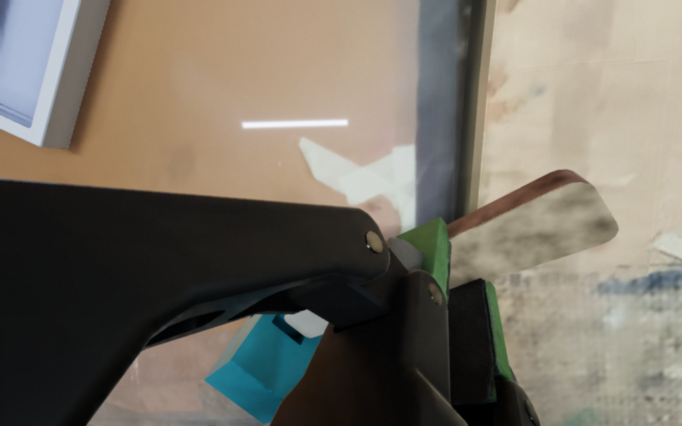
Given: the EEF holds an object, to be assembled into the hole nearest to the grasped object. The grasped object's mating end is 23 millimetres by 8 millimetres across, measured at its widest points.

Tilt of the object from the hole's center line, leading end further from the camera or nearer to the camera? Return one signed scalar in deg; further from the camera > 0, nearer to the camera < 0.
-1
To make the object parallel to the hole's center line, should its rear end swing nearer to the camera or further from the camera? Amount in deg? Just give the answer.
1 degree nearer
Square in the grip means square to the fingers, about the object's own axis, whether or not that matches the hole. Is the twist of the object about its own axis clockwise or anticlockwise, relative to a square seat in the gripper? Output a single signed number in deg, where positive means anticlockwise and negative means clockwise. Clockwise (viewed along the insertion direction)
+12
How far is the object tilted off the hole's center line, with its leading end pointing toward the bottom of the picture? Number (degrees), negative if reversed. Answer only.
-7
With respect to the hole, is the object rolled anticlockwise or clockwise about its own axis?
anticlockwise
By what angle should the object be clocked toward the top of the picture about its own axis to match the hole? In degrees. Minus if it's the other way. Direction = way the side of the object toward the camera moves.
+5
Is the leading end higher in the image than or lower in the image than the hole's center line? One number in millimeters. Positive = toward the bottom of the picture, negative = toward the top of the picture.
+0.5
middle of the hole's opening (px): [289, 327]
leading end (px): [297, 323]
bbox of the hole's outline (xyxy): [271, 310, 306, 345]
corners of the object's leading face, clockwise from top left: [288, 308], [311, 326], [306, 338], [282, 320]
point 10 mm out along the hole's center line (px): [297, 322]
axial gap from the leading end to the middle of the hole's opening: 9.8 mm
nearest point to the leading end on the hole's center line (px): [297, 322]
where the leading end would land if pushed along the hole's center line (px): [289, 328]
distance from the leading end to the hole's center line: 0.5 mm
